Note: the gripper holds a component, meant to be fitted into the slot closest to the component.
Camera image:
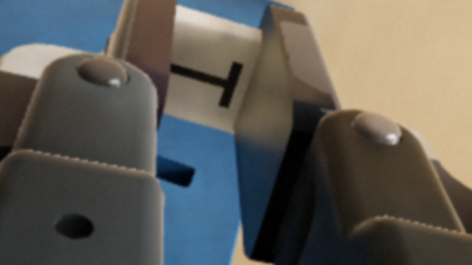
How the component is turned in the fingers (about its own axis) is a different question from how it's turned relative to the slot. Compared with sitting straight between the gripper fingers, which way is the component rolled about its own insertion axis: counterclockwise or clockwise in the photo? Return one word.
clockwise
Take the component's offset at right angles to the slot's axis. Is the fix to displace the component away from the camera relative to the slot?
Yes
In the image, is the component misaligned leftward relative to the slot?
No
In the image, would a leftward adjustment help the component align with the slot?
Yes
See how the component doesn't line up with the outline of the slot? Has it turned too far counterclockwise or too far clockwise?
counterclockwise
